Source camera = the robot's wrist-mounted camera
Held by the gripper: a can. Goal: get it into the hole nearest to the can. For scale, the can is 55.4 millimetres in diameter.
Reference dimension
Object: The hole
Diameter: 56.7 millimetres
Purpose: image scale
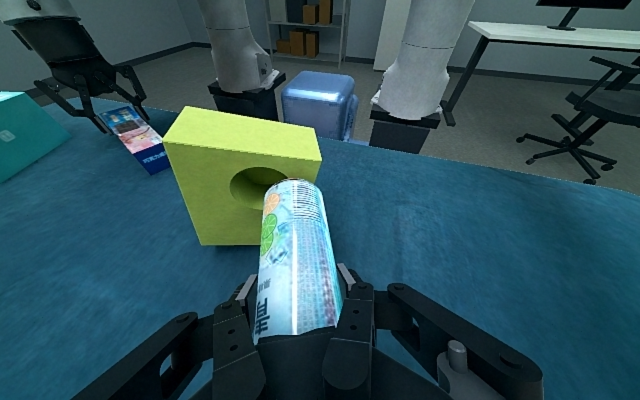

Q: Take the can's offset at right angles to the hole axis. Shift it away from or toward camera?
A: Toward

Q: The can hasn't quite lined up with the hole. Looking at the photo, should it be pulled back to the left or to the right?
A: It should be pulled back to the left.
